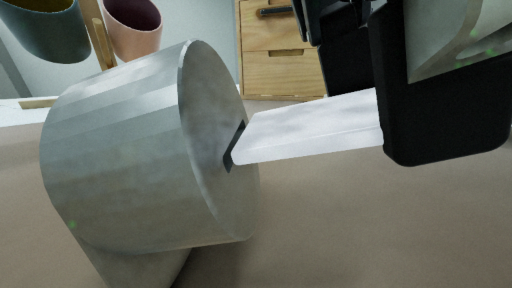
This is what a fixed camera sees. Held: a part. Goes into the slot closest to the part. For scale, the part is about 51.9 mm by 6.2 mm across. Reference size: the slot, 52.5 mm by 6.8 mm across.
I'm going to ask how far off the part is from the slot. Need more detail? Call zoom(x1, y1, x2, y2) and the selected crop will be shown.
zoom(180, 20, 380, 220)
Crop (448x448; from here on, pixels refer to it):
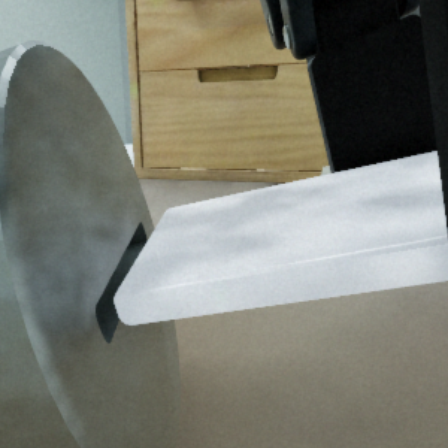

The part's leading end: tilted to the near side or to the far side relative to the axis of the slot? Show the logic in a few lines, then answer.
If it were straight, the part would be seen about 78° from end-on
It's seen about 74° from end-on
Its tail end leans 78 - 74 = 4° to the near side, so its leading end points to the far side
=> far side

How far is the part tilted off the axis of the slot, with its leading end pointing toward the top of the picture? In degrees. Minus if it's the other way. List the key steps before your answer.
Leading end at [147, 252]
30 mm back along its center line: [294, 224]
If it were straight, that would be at [291, 217]
The difference has a component of 8.2 px toward the bottom of the picture
At about 5.1 px/mm, that's 8.2 / 5.1 = 1.6 mm
Its tail end leans asin(1.6 / 30) = 3° that way, so its leading end points toward the top of the picture
=> +3

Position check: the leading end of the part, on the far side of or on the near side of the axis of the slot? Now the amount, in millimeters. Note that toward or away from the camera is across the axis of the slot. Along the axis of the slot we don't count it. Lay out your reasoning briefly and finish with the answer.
Leading end at [147, 252], slot at [129, 265]
Gap along the axis ≈ 4.8 mm
Pushed straight in, it lands at [126, 257]
Its miss has a component of 0.6 px to the near side
Scale that way ≈ 1.23 px/mm
Offset = 0.6 / 1.23 = 0.5 mm
=> 0.5 mm to the near side
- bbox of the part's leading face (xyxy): [107, 208, 169, 331]
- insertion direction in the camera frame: [-0.96, 0.22, 0.17]
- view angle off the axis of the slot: 75°
